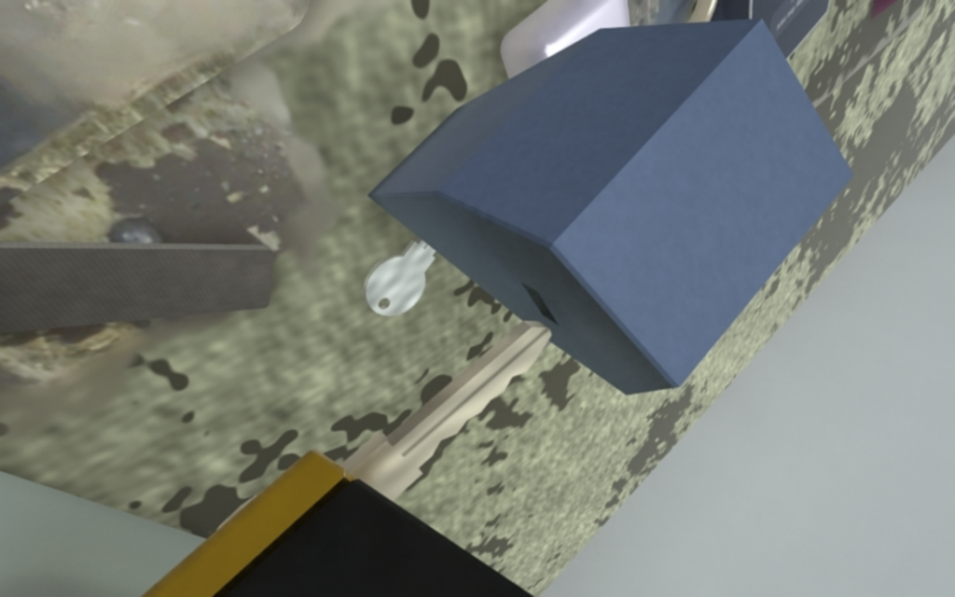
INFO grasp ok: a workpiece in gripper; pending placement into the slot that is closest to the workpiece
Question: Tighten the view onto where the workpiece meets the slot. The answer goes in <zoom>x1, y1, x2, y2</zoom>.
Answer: <zoom>420, 260, 650, 490</zoom>
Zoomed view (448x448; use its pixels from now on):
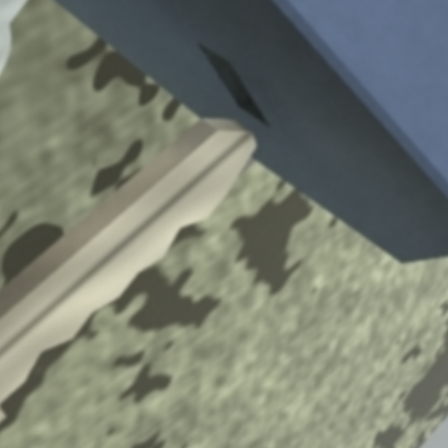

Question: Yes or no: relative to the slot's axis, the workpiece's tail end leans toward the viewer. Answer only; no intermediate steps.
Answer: Yes

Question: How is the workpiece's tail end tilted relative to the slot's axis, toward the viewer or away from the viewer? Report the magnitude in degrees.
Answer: 7° toward
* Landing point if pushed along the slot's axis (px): (271, 100)
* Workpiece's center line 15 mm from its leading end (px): (117, 242)
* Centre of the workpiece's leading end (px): (245, 129)

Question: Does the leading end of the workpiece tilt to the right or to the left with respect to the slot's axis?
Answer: Right

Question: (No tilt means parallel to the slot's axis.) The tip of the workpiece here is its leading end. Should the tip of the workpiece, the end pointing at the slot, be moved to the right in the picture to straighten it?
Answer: No

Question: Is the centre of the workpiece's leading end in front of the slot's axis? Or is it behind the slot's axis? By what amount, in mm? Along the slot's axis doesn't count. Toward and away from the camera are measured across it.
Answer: 5.5 mm in front

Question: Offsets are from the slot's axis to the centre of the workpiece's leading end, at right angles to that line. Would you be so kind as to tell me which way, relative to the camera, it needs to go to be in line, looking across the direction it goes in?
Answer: Away from the camera
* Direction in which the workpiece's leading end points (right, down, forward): [0.76, -0.62, 0.22]
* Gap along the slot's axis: 3.5 mm
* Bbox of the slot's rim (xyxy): [201, 47, 267, 123]
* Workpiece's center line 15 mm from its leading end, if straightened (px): (130, 257)
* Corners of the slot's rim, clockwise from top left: (201, 47), (230, 65), (267, 123), (239, 105)
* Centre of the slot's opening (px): (235, 86)
